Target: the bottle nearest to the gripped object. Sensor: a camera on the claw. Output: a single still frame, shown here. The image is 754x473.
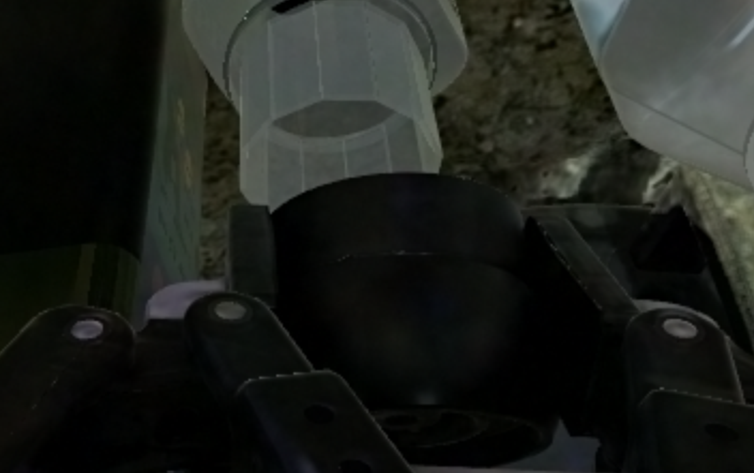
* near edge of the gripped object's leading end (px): (381, 171)
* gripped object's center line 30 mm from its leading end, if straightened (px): (406, 370)
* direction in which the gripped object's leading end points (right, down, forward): [0.02, -0.90, 0.44]
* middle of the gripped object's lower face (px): (387, 235)
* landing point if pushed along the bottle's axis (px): (376, 153)
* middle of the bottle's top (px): (338, 172)
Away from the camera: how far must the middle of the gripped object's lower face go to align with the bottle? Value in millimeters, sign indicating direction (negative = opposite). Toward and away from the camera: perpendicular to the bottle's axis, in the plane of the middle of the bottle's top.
4
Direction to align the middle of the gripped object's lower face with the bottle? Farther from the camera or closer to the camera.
farther
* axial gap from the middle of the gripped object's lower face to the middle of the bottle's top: 22 mm
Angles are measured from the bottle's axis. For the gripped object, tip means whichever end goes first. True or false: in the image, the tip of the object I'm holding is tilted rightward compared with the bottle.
True
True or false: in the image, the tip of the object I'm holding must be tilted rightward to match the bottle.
False
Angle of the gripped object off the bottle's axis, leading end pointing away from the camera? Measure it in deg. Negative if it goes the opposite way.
-17
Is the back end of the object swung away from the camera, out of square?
Yes
